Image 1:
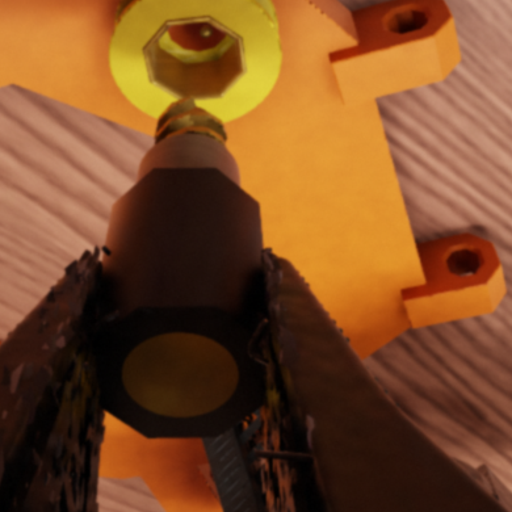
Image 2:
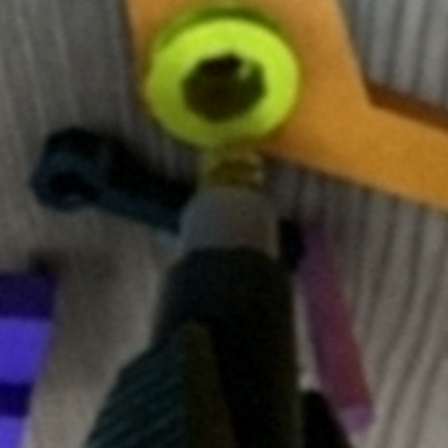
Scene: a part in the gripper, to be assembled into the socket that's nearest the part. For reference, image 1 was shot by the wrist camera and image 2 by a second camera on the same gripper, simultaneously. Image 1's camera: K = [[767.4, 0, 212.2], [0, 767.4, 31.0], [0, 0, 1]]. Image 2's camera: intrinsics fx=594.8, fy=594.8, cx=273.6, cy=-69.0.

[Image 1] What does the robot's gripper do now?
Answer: Swing the part's back end 8 degrees away from the camera, pivoting on its leading end. Then guide it straight in.
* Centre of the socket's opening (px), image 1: [195, 61]
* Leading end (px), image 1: [191, 124]
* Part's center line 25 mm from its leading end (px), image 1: [187, 214]
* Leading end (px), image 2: [232, 148]
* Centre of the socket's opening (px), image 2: [224, 88]
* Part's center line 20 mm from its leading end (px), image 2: [228, 241]
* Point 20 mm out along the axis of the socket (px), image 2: [230, 151]
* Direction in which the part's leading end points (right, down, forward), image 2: [-0.03, -0.46, 0.89]
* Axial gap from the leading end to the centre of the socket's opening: 19.2 mm
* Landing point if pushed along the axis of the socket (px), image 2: [226, 88]
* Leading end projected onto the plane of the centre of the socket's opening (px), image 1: [193, 62]
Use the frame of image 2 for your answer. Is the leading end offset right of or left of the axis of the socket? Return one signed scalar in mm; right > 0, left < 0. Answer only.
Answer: 0.4
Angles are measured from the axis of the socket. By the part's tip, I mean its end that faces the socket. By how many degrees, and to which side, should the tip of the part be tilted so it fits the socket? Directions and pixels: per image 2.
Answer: 6° to the left
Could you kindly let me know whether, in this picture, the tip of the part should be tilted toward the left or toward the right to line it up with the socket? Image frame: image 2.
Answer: The tip should be tilted toward the left.
